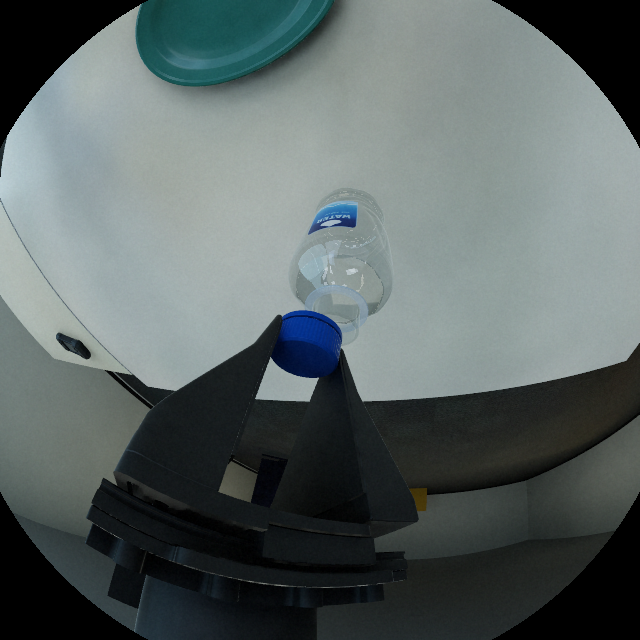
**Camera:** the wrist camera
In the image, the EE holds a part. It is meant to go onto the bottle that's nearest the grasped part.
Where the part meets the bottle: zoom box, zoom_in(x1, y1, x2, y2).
zoom_in(240, 300, 390, 450)
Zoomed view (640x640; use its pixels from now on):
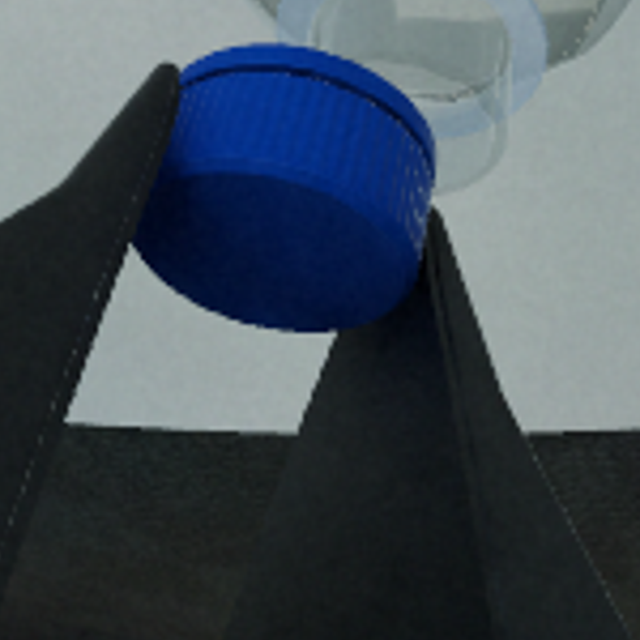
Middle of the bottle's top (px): (397, 129)
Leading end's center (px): (296, 143)
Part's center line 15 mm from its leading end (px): (267, 259)
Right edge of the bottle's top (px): (505, 150)
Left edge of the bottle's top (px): (289, 108)
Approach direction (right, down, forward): [0.15, -0.72, 0.68]
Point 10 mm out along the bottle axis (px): (386, 202)
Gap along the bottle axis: 3.9 mm
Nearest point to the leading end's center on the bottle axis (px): (393, 157)
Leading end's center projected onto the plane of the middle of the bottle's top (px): (303, 116)
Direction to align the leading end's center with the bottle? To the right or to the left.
Right
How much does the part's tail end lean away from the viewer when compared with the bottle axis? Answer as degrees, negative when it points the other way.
1
